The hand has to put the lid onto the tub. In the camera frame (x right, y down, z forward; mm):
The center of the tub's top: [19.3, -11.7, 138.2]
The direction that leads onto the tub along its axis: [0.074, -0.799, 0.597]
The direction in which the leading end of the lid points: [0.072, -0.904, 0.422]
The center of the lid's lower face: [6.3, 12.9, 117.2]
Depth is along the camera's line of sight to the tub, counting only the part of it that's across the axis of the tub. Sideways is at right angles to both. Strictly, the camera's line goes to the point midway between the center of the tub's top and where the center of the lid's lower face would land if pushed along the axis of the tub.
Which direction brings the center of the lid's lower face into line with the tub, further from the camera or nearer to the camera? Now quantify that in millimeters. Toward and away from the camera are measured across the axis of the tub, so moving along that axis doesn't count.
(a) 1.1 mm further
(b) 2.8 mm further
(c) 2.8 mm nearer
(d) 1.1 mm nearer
b

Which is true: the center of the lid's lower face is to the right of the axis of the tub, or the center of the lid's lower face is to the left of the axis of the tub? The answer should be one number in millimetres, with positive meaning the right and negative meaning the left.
-10.4

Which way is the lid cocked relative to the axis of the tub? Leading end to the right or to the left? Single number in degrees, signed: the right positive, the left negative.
+1

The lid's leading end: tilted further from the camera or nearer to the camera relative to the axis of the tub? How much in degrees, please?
12 degrees nearer
